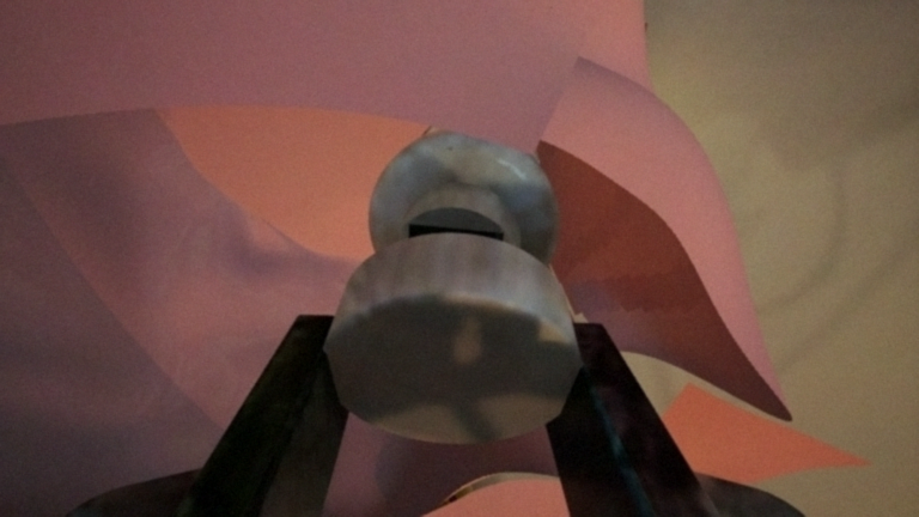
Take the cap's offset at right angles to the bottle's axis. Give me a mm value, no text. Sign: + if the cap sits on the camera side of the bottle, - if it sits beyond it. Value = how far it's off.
2

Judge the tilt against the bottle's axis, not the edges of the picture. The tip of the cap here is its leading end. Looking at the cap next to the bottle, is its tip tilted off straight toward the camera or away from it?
Its tip is tilted off toward the camera.

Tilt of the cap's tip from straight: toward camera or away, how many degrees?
Toward, 13°

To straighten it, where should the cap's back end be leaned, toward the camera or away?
It should be leaned toward the camera.

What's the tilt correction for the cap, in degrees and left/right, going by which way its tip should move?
5° right

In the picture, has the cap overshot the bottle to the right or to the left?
It has overshot to the right.
